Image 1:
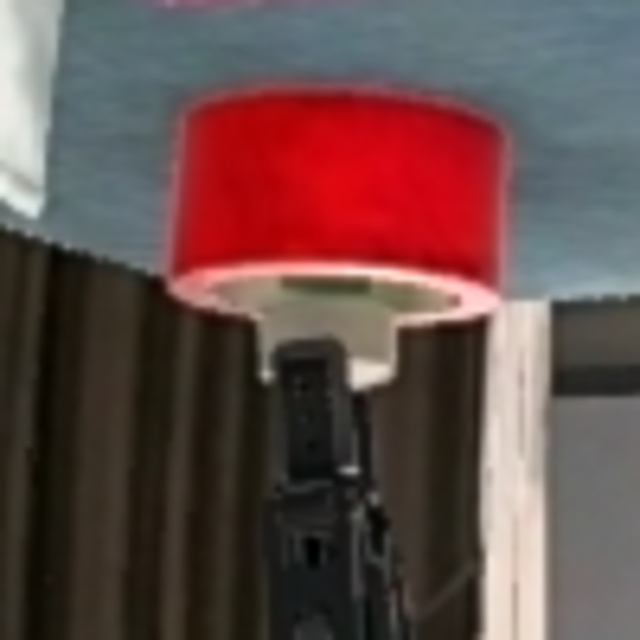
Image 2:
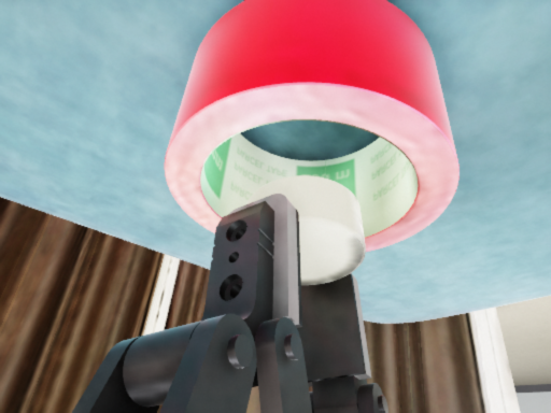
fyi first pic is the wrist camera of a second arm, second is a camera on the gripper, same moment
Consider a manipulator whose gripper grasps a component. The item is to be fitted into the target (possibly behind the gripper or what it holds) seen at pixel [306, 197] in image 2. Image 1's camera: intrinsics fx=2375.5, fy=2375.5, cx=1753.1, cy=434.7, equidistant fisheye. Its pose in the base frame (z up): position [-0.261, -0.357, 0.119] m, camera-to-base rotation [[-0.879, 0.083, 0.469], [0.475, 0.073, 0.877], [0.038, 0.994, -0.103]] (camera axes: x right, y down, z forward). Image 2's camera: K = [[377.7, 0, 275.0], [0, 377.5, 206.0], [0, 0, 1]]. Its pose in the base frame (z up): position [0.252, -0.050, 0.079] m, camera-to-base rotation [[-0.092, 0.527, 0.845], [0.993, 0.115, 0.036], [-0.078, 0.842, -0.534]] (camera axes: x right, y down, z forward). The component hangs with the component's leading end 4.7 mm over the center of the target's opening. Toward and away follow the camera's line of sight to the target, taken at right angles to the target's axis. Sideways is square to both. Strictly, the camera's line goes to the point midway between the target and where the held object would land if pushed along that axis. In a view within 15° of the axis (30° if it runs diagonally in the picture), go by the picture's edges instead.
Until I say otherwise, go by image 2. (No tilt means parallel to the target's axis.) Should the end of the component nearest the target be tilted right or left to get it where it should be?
right
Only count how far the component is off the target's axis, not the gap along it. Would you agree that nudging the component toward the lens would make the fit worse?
No
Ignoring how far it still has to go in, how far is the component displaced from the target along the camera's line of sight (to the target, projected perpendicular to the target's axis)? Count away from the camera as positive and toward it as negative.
+3.2 mm
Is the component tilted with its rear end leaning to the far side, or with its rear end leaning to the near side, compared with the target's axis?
near side
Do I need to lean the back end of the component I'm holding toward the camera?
No.
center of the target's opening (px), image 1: [334, 297]
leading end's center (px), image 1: [326, 314]
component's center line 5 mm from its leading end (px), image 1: [326, 331]
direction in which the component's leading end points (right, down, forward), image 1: [-0.16, -0.98, 0.13]
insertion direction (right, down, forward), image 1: [-0.04, -0.99, 0.10]
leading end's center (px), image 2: [302, 213]
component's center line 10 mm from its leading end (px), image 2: [302, 236]
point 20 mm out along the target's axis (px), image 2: [303, 248]
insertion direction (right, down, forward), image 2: [0.08, -0.84, 0.53]
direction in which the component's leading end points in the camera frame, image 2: [0.03, -0.78, 0.63]
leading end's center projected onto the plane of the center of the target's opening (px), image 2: [302, 202]
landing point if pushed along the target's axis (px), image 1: [327, 298]
